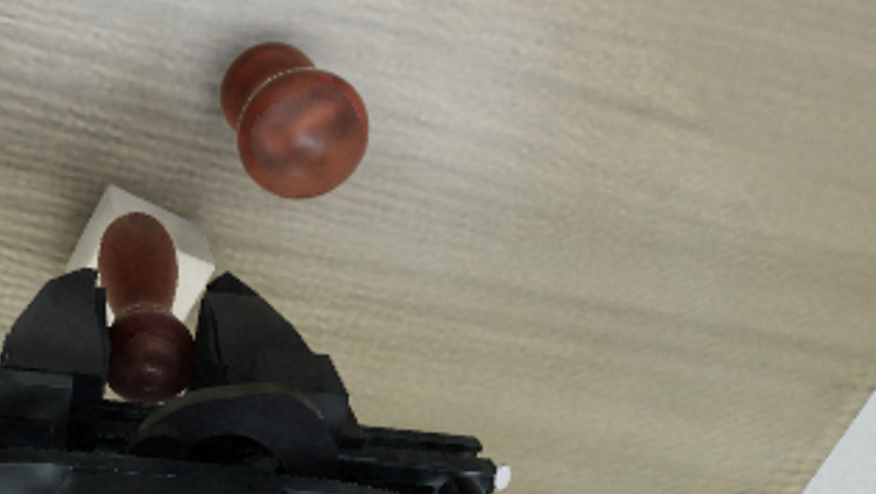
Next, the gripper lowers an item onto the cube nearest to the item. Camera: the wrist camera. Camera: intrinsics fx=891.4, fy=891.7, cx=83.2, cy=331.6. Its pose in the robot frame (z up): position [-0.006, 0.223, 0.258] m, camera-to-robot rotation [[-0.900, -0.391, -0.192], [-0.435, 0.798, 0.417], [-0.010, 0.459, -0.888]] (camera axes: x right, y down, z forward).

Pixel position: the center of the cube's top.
(139, 290)
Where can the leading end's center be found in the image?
(135, 243)
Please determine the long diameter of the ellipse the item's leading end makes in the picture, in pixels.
68
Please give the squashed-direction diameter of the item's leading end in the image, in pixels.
64
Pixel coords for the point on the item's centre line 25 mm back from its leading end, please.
(139, 280)
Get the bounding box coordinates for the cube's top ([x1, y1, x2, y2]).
[64, 219, 217, 355]
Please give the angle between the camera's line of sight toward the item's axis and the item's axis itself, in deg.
19.2
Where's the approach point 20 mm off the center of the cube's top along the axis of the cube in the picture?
(143, 324)
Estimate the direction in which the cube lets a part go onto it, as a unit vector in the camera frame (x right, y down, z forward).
[0.01, -0.46, 0.89]
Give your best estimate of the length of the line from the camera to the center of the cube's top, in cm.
23.1 cm
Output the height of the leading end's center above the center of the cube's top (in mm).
1.7
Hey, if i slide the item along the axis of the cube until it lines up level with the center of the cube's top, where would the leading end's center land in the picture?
(135, 241)
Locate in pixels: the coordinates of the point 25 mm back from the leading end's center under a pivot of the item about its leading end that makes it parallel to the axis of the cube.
(139, 284)
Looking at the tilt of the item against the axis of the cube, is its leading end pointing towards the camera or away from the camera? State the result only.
away
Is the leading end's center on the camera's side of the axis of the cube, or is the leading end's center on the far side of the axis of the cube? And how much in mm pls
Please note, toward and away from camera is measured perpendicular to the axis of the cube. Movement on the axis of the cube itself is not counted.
13.6 mm to the camera's side
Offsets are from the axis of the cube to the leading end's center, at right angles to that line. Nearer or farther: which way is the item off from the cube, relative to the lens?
Nearer
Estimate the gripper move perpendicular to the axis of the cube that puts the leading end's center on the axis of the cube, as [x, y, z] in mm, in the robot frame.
[-7.2, 11.5, 0.0]
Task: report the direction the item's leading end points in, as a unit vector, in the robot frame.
[-0.03, 0.04, -1.00]
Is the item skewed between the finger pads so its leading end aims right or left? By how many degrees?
0.5° left
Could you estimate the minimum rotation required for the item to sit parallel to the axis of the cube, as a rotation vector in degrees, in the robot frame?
[-2, -1, 0]
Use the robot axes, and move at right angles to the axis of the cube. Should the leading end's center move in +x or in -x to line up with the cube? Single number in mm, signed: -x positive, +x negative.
7.2
